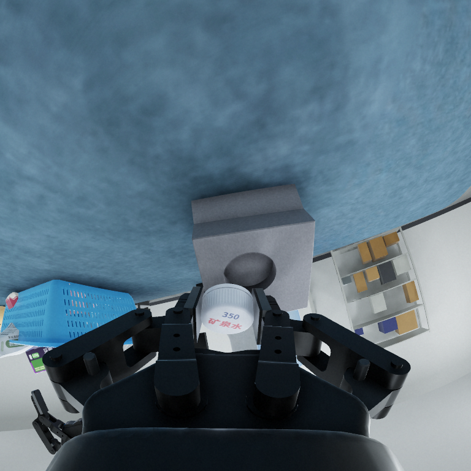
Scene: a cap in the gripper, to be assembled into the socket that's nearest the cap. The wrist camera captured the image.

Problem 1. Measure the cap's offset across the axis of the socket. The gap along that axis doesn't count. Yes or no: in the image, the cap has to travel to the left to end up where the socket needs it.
No
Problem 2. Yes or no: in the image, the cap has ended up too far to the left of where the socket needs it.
Yes
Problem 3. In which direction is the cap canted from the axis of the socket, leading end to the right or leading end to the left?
right
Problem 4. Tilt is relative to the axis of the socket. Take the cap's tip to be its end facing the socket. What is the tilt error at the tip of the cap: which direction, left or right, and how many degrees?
Right, 6°
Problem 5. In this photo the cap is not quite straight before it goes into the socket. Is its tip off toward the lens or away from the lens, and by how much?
Toward the lens, 5°
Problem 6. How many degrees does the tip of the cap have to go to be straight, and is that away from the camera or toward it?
5°, away from the camera
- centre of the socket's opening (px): [250, 274]
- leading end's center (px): [227, 300]
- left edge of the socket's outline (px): [223, 279]
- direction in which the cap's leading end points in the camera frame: [-0.01, -0.56, 0.83]
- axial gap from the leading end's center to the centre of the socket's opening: 20.4 mm
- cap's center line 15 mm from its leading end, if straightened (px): [229, 317]
